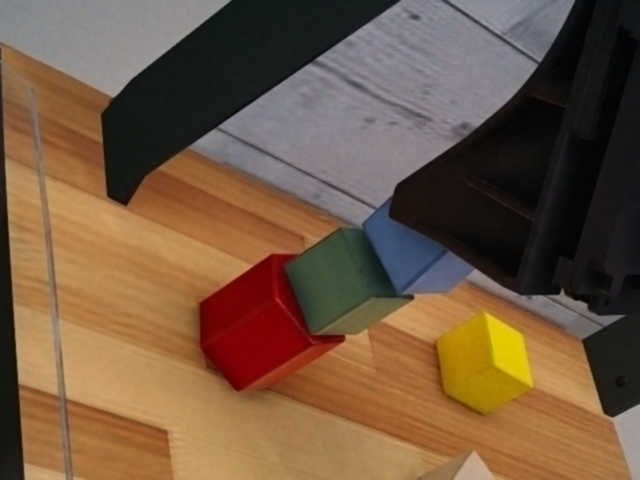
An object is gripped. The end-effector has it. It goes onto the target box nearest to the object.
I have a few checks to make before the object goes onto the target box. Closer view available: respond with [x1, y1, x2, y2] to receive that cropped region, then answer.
[340, 180, 510, 350]
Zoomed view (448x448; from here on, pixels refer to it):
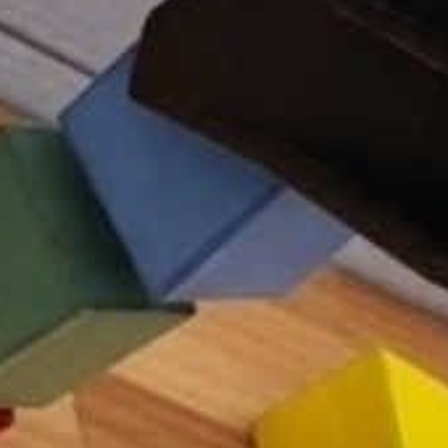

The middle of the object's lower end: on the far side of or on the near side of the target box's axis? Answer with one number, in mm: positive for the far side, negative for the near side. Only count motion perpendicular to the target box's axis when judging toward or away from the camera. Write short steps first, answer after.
Leading end at x=169, y=209, target box at x=104, y=217
Gap along the axis ≈ 7.5 mm
Pushed straight on, it lands at x=128, y=235
Its miss has a component of 10.8 px to the far side
Scale that way ≈ 3.51 px/mm
Offset = 10.8 / 3.51 = 3.1 mm
Answer: +3.1

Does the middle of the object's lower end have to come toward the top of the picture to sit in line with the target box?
yes

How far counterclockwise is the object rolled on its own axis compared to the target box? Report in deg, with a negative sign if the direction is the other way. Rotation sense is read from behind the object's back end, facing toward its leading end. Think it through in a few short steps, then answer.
Across its leading end, its midline runs from x=120, y=117 to x=219, y=303
Matched to the target box, that would run from x=118, y=117 to x=221, y=302
So it's rolled about 2° clockwise
Answer: -2

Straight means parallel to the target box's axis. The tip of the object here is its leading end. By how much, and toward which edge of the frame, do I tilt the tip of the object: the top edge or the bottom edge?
8° toward the top edge

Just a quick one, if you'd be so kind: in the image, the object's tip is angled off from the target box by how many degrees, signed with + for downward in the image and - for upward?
+8°

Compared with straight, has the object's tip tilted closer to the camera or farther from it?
Farther from the camera.

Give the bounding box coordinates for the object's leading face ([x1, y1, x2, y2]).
[51, 116, 286, 304]

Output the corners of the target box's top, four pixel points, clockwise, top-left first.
x=2, y=118, x=124, y=130, x=203, y=314, x=83, y=310

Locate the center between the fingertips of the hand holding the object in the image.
x=212, y=54

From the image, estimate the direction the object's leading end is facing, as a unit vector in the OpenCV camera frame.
[-0.60, 0.58, 0.55]

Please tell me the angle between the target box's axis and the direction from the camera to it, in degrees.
61

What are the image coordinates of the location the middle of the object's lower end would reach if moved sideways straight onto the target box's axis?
x=145, y=191

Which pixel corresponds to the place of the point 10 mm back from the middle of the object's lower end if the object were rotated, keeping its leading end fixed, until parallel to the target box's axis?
x=225, y=174
